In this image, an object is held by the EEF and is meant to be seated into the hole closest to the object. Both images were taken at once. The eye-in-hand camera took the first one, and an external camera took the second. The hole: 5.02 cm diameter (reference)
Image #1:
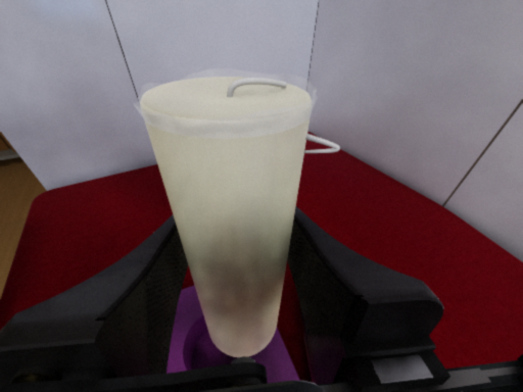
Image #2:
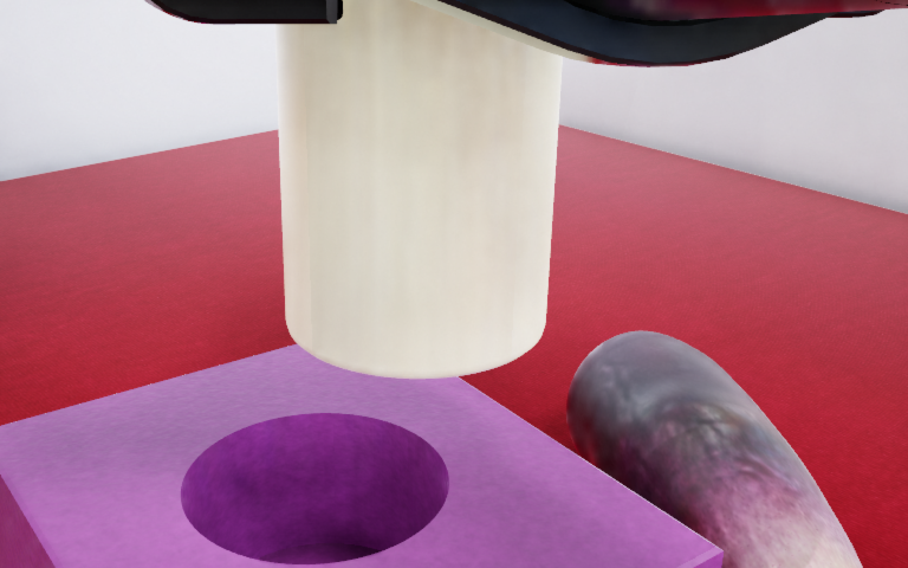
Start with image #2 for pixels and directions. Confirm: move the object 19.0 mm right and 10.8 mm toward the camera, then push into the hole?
Not yet. That move goes the wrong way. Move the object 19.0 mm left and 10.8 mm toward the camera. Then slide it straight in.

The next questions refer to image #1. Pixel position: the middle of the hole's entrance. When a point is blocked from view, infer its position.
(216, 343)

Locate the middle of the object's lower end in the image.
(242, 317)

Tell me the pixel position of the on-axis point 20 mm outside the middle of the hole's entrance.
(213, 333)

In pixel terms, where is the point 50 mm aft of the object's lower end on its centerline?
(240, 279)

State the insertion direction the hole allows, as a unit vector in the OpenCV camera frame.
[-0.02, 0.77, 0.64]

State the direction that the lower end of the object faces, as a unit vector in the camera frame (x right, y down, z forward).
[-0.03, 0.79, 0.62]

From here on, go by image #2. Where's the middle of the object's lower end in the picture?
(416, 325)

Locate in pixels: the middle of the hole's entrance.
(317, 479)

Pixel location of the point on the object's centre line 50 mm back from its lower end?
(419, 60)

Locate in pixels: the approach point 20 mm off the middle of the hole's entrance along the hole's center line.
(314, 386)

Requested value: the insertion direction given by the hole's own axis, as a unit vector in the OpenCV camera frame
[-0.03, 0.92, 0.39]

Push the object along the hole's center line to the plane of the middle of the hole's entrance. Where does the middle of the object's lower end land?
(414, 447)

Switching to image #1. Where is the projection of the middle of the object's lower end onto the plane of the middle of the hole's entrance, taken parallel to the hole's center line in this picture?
(244, 332)
